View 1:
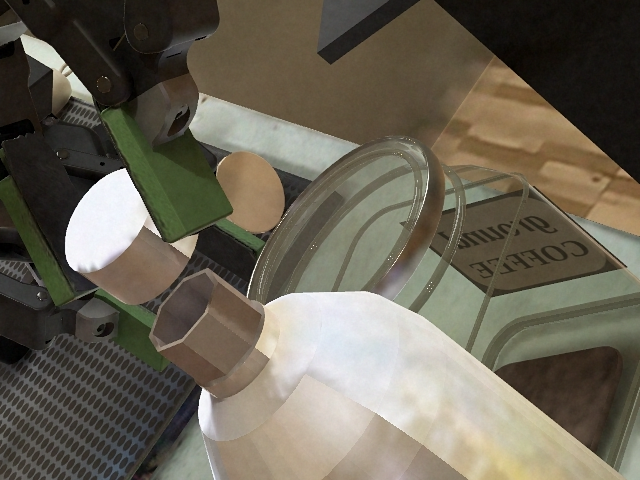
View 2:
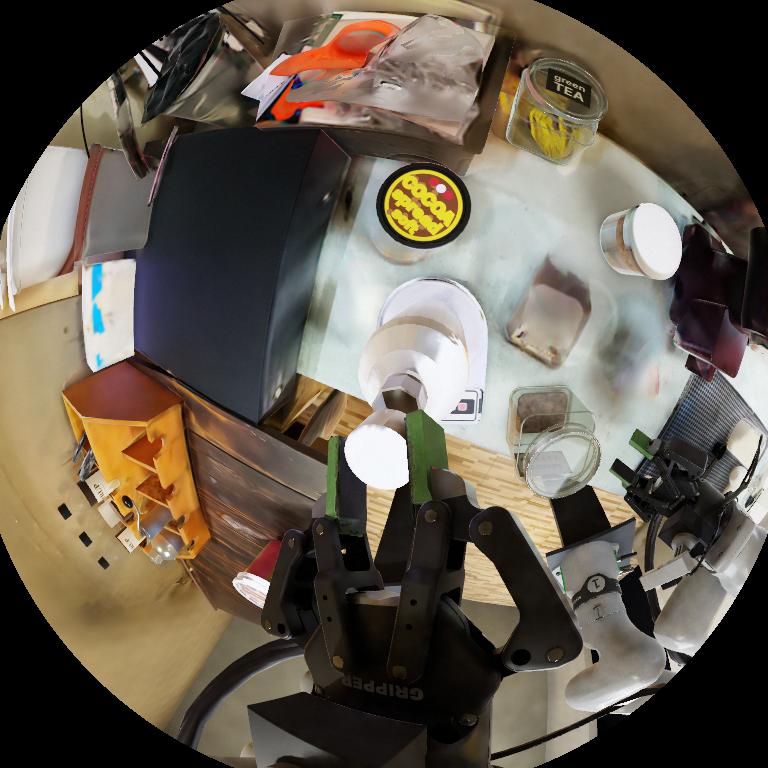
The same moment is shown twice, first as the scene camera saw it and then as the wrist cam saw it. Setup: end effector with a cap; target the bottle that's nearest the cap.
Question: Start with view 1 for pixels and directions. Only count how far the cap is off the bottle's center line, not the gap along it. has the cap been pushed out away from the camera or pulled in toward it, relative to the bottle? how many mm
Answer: pushed out away from the camera, 4 mm
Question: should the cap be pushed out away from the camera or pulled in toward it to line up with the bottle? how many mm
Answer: pulled in toward the camera, 4 mm
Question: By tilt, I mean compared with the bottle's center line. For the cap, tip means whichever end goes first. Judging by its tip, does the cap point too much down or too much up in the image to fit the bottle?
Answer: up
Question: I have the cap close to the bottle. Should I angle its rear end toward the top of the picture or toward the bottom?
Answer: Top
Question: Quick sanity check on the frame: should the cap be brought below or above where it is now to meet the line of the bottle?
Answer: Below
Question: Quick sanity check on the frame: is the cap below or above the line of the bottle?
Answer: Above
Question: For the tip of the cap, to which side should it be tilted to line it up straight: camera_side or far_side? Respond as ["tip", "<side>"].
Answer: ["tip", "camera_side"]
